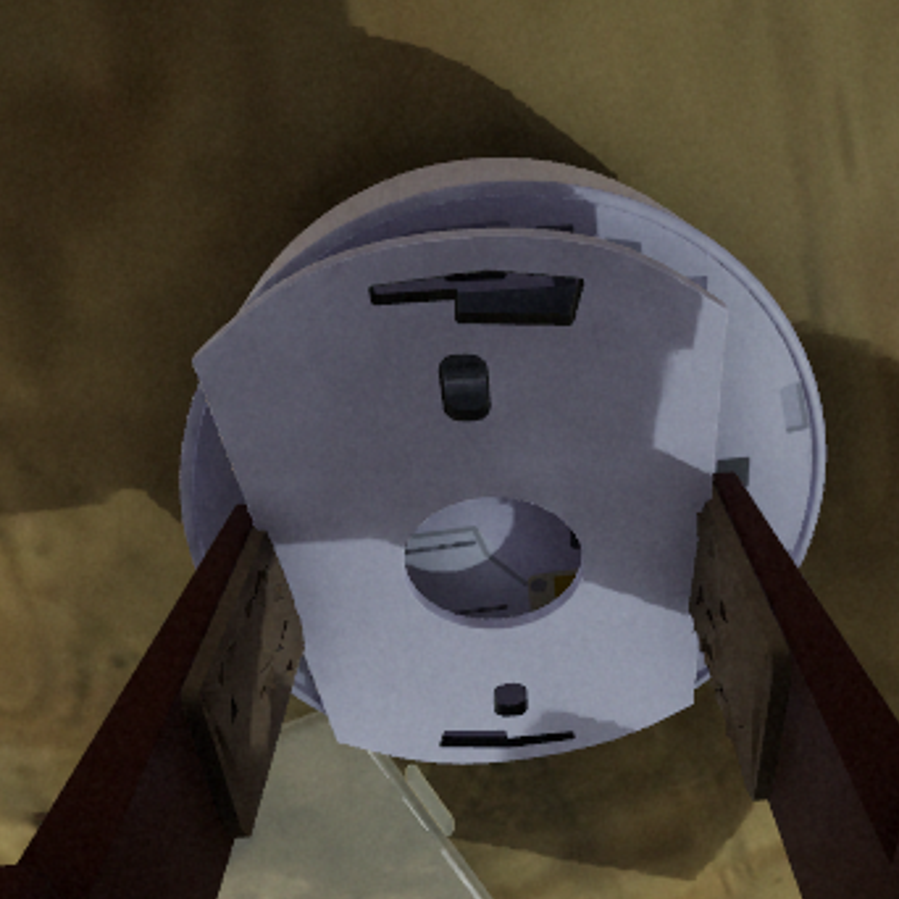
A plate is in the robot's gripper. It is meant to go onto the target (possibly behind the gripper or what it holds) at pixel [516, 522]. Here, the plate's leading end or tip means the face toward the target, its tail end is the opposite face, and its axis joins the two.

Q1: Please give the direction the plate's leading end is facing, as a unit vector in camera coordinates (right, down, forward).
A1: [-0.06, -0.71, 0.71]

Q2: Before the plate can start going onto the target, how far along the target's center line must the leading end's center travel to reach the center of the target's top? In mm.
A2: 11.1 mm

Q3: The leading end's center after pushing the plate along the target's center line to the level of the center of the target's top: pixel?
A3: [484, 520]

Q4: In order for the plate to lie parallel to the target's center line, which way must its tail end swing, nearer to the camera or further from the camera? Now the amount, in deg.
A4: Nearer, 10°

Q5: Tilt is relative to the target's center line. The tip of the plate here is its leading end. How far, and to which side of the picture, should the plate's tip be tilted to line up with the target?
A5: 5° to the left

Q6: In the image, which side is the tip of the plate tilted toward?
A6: Right

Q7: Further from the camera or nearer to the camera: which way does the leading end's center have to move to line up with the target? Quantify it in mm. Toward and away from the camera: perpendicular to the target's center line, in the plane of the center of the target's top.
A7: Further, 1.3 mm

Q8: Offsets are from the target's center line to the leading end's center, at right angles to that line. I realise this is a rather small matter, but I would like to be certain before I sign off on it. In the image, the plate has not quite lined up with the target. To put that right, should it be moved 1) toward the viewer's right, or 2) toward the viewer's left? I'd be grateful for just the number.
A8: 1
